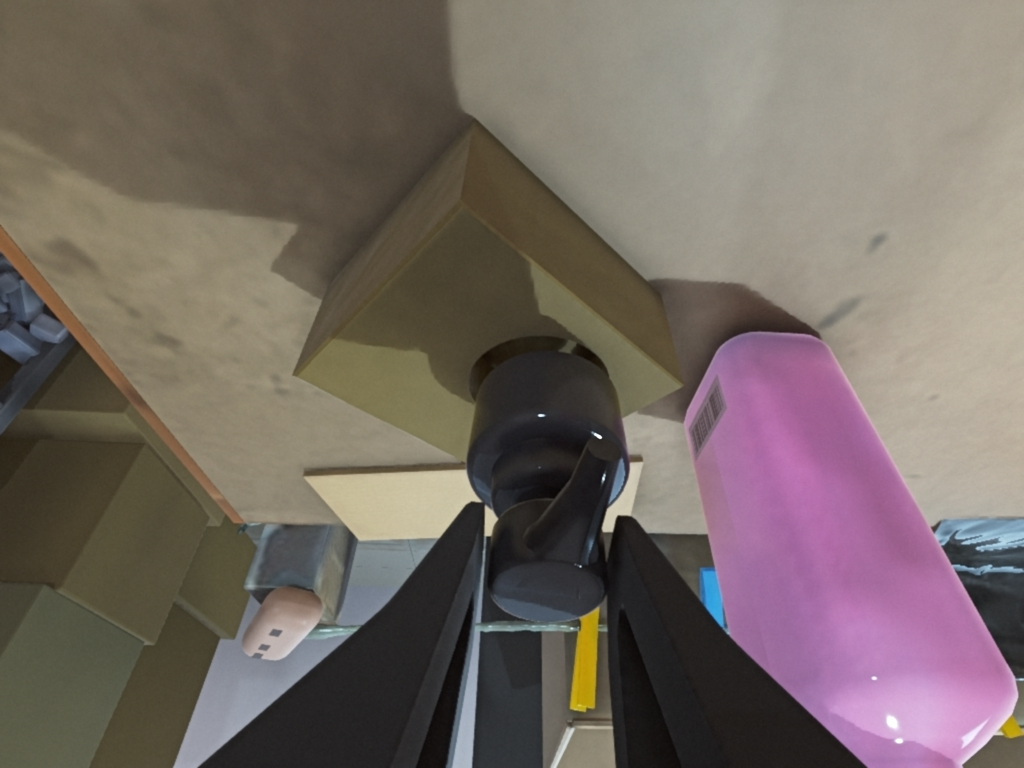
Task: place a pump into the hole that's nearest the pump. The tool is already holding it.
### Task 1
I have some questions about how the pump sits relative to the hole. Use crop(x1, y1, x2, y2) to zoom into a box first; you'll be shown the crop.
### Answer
crop(340, 270, 750, 680)
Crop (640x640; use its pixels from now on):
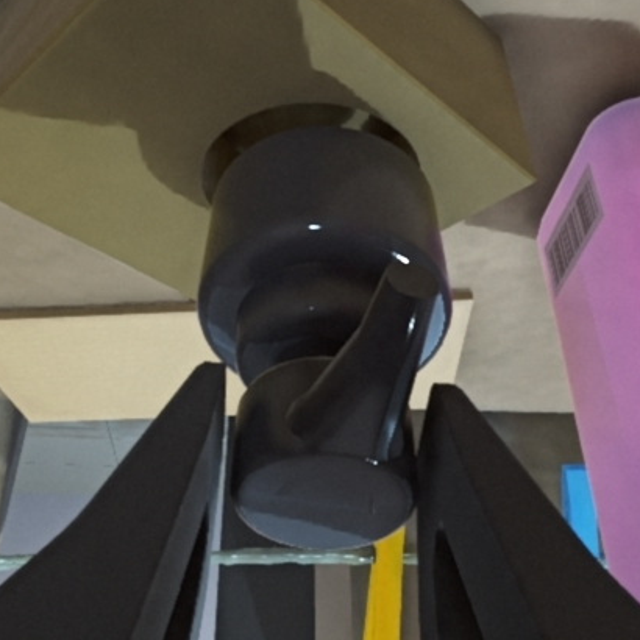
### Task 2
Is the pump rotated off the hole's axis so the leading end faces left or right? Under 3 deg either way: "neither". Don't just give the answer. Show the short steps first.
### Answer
Leading end at (322, 219)
30 mm back along its center line: (323, 368)
If it were straight, that would be at (326, 395)
The difference has a component of 3.3 px left
At about 7.63 px/mm, that's 3.3 / 7.63 = 0.4 mm
Its back end leans asin(0.4 / 30) = 1° that way, so its leading end points right
So: neither
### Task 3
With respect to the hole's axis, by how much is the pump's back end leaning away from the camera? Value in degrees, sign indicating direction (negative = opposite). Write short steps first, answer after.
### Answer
If it were straight, the pump would be seen about 52° from end-on
It's seen about 40° from end-on
Its back end leans 52 - 40 = 12° closer to the camera, so its leading end points farther from the camera
So: -12
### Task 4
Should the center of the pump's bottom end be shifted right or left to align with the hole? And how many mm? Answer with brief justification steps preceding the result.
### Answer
Leading end at (322, 219), hole at (310, 181)
Gap along the axis ≈ 7.8 mm
Pushed straight in, it lands at (322, 181)
Its miss has a component of 12.1 px right
Scale that way ≈ 6.1 px/mm
Offset = 12.1 / 6.1 = 2.0 mm
So: 2.0 mm left
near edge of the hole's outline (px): (308, 102)
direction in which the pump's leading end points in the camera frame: [0.05, -0.60, 0.80]
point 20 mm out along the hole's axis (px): (311, 284)
